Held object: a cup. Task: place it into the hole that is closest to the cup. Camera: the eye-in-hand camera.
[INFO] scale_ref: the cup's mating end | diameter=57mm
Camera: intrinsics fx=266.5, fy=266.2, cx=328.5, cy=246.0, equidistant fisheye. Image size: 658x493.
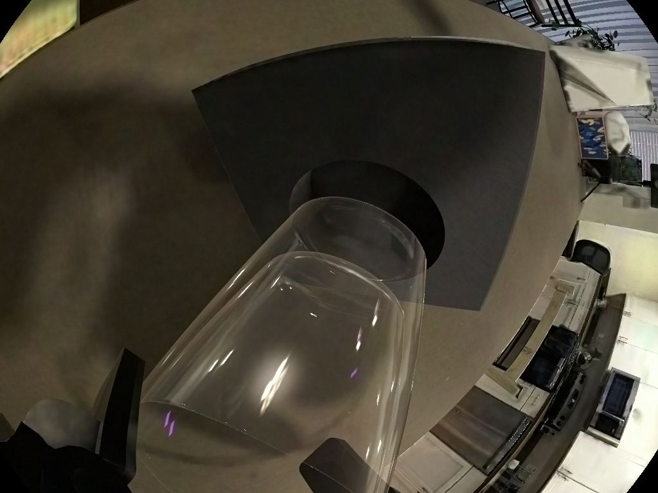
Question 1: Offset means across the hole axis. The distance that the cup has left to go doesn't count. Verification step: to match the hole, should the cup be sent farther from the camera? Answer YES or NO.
NO
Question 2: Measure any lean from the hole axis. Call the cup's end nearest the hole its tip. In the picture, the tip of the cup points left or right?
right
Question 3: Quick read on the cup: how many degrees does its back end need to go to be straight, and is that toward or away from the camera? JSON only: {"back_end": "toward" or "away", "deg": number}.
{"back_end": "toward", "deg": 8}
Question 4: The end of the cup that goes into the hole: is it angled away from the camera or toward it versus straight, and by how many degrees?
Toward the camera, 8°
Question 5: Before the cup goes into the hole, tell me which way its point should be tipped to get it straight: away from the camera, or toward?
Away
